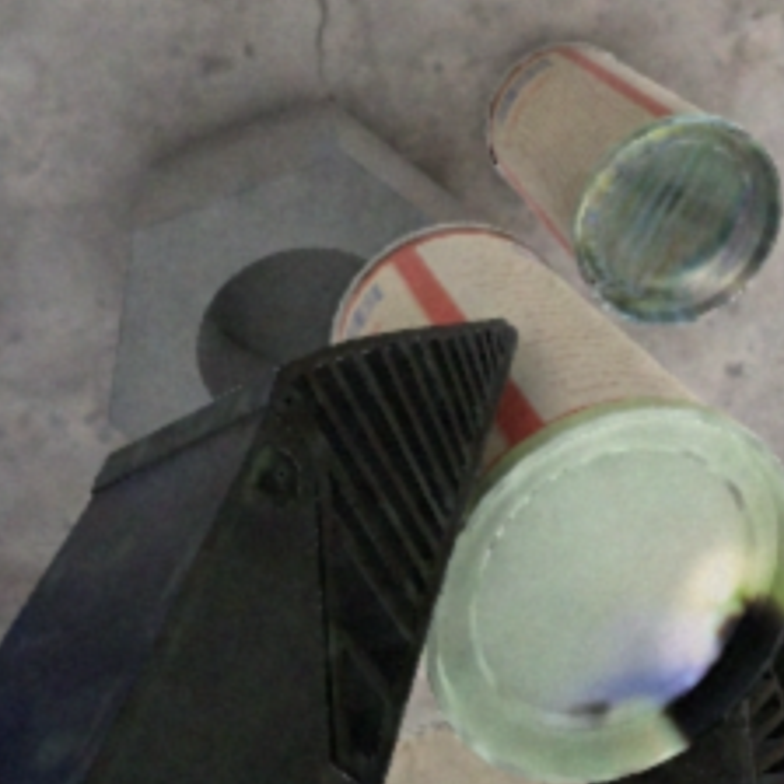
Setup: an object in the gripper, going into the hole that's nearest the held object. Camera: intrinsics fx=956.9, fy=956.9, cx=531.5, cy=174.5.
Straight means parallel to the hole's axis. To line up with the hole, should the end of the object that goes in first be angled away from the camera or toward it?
toward
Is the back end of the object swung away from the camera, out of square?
No
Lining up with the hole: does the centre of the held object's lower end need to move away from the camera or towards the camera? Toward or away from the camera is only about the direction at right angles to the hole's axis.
Away
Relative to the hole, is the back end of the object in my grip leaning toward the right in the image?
Yes
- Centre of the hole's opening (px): (308, 345)
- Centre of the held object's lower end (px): (453, 340)
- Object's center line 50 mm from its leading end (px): (530, 454)
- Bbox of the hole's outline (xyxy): [196, 246, 414, 438]
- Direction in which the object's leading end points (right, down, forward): [-0.32, -0.20, 0.93]
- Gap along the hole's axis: 44.0 mm
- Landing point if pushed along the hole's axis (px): (419, 257)
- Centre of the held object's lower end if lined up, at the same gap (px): (321, 446)
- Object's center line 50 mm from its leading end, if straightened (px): (515, 488)
